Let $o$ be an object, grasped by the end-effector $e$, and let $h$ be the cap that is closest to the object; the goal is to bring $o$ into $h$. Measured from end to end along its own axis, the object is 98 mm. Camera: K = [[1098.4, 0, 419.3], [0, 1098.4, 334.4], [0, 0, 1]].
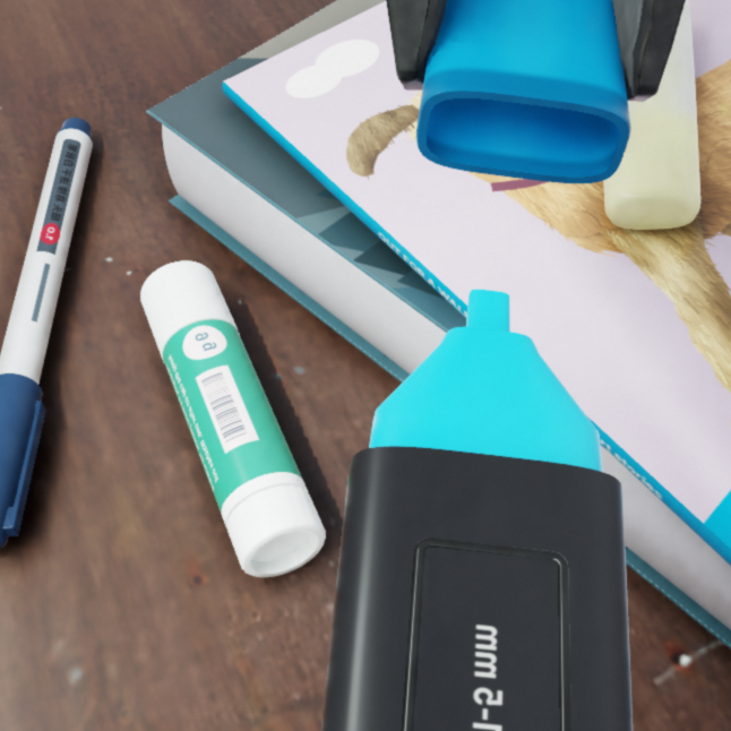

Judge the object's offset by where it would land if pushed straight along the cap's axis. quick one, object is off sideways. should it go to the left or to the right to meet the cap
to the right

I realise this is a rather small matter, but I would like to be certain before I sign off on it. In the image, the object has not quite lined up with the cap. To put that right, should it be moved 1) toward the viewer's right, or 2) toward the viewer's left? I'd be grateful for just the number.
1

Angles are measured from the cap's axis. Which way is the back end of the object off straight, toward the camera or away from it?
Away from the camera, by 2°.
